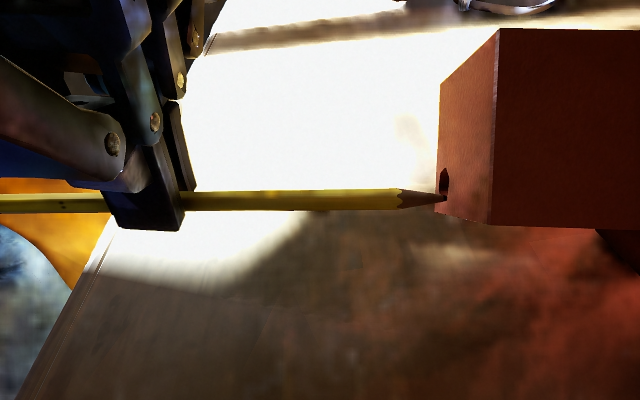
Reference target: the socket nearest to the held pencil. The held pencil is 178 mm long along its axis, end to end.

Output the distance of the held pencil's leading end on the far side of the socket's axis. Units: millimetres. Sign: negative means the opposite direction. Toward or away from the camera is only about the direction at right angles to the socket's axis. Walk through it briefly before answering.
Leading end at (447, 198), socket at (443, 184)
Gap along the axis ≈ 1.2 mm
Pushed straight in, it lands at (451, 198)
Its miss has a component of 8.0 px toward the camera
Scale that way ≈ 0.93 px/mm
Offset = 8.0 / 0.93 = 8.6 mm
=> -8.6
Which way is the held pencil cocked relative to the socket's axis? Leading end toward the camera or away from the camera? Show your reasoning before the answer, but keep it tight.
If it were straight, the held pencil would be seen about 72° from end-on
It's seen about 76° from end-on
Its rear end leans 76 - 72 = 4° away from the camera, so its leading end points toward the camera
=> Toward
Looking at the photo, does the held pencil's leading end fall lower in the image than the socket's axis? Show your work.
Leading end at (447, 198), socket at (443, 184)
Gap along the axis ≈ 1.2 mm
Pushed straight in, it lands at (451, 198)
Its miss has a component of 13.9 px down in the image
Scale that way ≈ 2.89 px/mm
Offset = 13.9 / 2.89 = 4.8 mm
=> Yes
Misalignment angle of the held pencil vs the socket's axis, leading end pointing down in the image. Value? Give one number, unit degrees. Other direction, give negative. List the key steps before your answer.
Leading end at (447, 198)
50 mm back along its center line: (299, 200)
If it were straight, that would be at (298, 193)
The difference has a component of 6.9 px down in the image
At about 2.92 px/mm, that's 6.9 / 2.92 = 2.4 mm
Its rear end leans asin(2.4 / 50) = 3° that way, so its leading end points up in the image
=> -3
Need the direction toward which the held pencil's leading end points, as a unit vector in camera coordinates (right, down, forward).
[1.00, -0.01, -0.09]
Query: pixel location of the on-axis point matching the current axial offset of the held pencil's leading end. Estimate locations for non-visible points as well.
(440, 184)
